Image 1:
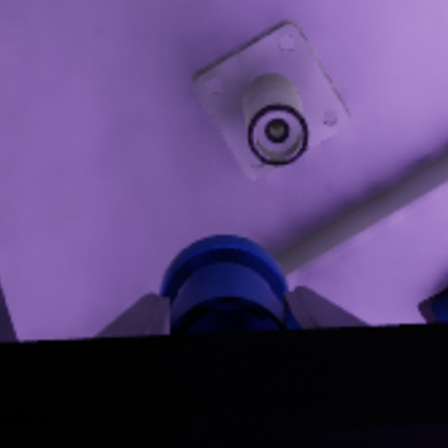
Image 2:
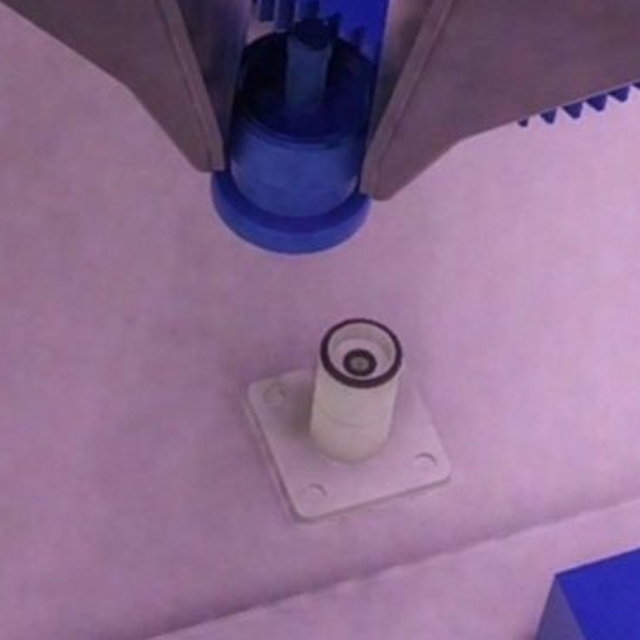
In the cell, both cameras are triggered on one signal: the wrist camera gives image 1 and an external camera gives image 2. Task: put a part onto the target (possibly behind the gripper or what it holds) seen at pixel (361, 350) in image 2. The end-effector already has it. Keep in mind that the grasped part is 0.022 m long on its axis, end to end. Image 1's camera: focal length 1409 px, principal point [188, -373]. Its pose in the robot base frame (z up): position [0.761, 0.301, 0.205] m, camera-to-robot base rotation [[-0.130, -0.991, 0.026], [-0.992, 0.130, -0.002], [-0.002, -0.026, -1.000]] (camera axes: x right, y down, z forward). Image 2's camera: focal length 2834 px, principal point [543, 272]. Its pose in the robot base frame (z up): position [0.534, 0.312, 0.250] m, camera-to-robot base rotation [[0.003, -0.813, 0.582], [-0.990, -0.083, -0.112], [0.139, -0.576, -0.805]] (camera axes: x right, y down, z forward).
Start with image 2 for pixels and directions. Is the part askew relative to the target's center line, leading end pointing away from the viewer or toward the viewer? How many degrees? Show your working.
If it were straight, the part would be seen about 37° from end-on
It's seen about 37° from end-on
Its back end leans 37 - 37 = 0°
=> 0°
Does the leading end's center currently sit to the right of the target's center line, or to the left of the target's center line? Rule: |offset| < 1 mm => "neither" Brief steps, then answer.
Leading end at [291, 191], target at [361, 350]
Gap along the axis ≈ 33.4 mm
Pushed straight on, it lands at [269, 392]
Its miss has a component of 85.7 px to the left
Scale that way ≈ 9.96 px/mm
Offset = 85.7 / 9.96 = 8.6 mm
=> left
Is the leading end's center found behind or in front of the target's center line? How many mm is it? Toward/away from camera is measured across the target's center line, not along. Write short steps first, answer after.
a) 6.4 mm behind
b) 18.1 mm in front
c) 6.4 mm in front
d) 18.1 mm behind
Image 2: leading end at [291, 191], target at [361, 350]
Image 1: leading end at [224, 298], target at [278, 136]
Let g be the gap along the axis, d the offset away from image 2's camera, and s the offset to the right in image 2
s ≈ -8.6 mm
In image 2 it looks 13.2 mm out along the axis: 0.56 g + 0.83 d + 0.02 s = 13.2
In image 1 it looks 15.8 mm out along the axis: 0.32 g - 0.94 d + 0.11 s = 15.8
Solving: g = 33.4 mm, d = -6.4 mm
=> c
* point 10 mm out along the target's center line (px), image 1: [282, 162]
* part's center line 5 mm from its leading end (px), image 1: [225, 319]
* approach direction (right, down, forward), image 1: [0.00, 0.03, 1.00]
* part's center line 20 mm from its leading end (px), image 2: [308, 49]
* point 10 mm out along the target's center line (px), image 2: [370, 294]
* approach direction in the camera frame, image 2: [-0.14, 0.58, 0.81]
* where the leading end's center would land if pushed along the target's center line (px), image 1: [218, 188]
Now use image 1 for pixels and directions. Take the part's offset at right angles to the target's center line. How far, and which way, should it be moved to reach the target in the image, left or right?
8.9 mm right
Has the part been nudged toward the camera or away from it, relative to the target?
Away from it
